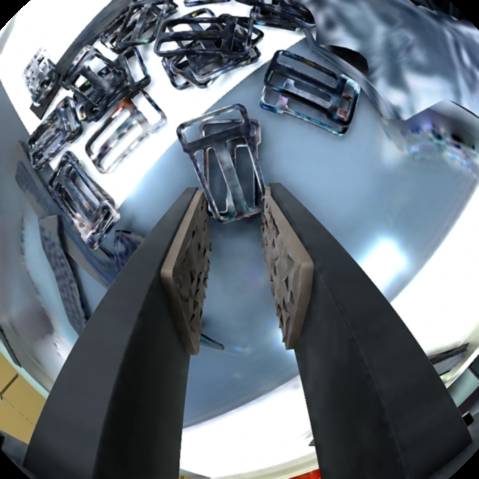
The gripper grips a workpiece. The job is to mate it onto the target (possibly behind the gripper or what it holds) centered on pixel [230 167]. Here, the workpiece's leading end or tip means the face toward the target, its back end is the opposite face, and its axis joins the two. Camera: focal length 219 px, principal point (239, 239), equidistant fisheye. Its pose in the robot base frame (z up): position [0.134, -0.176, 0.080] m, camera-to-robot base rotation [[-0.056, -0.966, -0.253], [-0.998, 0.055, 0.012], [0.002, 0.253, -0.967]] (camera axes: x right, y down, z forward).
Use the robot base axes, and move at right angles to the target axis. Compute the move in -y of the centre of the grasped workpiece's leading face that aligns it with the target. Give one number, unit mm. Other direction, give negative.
0.7
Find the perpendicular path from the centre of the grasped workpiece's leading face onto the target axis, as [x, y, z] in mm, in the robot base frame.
[0.1, -0.7, 0.0]
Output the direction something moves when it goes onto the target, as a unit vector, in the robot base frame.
[0.00, 0.00, -1.00]
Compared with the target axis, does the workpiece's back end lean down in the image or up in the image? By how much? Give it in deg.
Unclear from this view: probably between 3.0° down and 31.0° down. A closer look or another angle would help.
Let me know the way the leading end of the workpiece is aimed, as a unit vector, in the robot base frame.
[0.26, 0.02, -0.97]
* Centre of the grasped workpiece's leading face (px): (227, 166)
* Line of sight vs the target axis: 4.7°
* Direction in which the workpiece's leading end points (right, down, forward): [-0.04, -0.49, 0.87]
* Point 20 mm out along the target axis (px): (227, 161)
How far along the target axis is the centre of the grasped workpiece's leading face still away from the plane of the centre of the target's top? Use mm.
Unclear from nearly end-on: probably 0 to 10 mm. A side view would help.
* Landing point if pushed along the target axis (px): (228, 167)
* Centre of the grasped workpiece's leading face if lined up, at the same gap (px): (229, 165)
